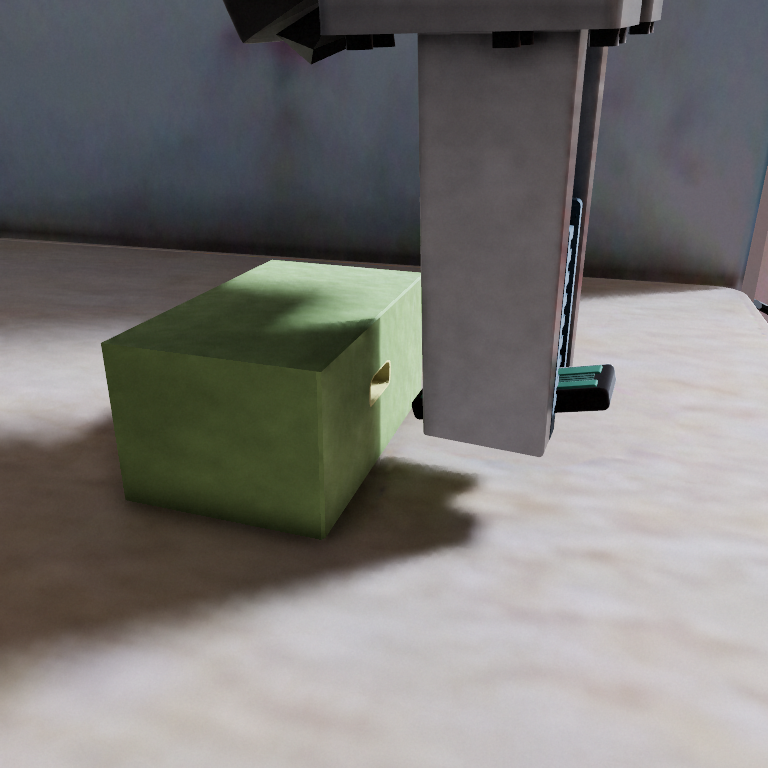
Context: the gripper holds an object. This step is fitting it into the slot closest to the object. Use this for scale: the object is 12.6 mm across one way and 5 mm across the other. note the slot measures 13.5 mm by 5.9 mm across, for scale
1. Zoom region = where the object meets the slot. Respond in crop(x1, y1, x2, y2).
crop(310, 240, 640, 570)
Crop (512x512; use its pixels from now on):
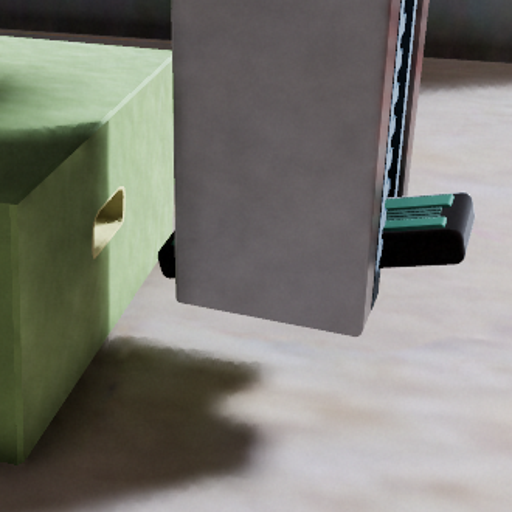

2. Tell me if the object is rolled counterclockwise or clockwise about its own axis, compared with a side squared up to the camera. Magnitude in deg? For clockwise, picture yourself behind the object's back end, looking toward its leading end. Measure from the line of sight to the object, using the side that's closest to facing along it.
26° counterclockwise

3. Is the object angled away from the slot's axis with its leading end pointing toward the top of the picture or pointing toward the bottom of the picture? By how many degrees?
11° down

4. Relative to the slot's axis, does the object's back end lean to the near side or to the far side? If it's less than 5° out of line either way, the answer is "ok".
near side

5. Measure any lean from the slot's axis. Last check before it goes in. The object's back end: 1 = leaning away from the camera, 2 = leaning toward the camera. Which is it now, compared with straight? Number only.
2

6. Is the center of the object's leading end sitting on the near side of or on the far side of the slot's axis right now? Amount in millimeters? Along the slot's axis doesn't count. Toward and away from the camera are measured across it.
1 mm to the far side

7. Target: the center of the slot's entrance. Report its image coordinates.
(109, 219)

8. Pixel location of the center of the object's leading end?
(172, 245)

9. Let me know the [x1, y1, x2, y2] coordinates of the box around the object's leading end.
[152, 211, 191, 282]

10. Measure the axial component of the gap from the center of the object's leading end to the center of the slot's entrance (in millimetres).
9

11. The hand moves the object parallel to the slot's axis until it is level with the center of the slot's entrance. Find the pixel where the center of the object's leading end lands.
(108, 237)

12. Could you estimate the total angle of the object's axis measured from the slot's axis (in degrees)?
16
